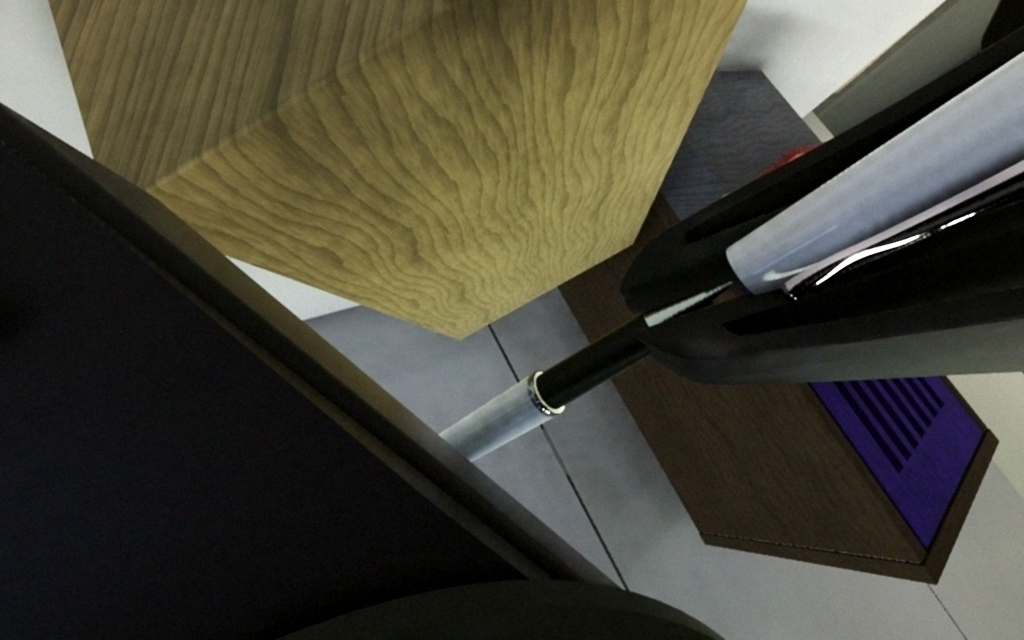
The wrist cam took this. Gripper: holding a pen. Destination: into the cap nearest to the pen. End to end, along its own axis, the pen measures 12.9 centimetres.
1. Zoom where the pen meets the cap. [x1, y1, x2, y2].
[560, 210, 790, 440]
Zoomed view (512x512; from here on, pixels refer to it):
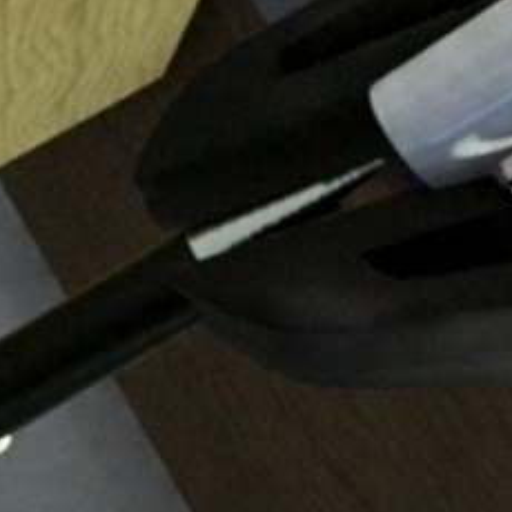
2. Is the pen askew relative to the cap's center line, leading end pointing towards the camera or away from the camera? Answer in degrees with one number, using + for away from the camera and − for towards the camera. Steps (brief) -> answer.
Leading end at (385, 160)
30 mm back along its center line: (28, 372)
If it were straight, that would be at (73, 343)
The difference has a component of 64.2 px towards the camera
At about 7.6 px/mm, that's 64.2 / 7.6 = 8.4 mm
Its rear end leans asin(8.4 / 30) = 16° that way, so its leading end points away from the camera
Answer: 16
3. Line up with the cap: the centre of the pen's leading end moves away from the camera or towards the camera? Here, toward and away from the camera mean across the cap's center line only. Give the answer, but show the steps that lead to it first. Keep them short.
Leading end at (385, 160), cap at (419, 140)
Gap along the axis ≈ 2.1 mm
Pushed straight in, it lands at (416, 142)
Its miss has a component of 3.6 px towards the camera
Scale that way ≈ 4.9 px/mm
Offset = 3.6 / 4.9 = 0.7 mm
Answer: away
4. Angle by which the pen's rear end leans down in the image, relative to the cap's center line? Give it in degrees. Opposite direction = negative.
0
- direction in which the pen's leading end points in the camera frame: [0.69, -0.53, -0.49]
